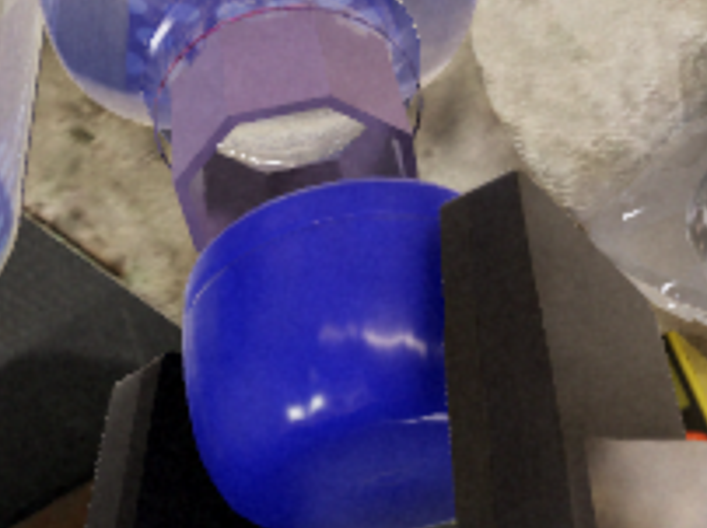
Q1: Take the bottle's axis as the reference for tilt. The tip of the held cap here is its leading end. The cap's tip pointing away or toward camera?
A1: toward
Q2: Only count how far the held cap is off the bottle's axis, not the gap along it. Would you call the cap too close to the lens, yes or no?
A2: Yes
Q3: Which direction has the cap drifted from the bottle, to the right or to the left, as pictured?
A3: It has drifted to the right.
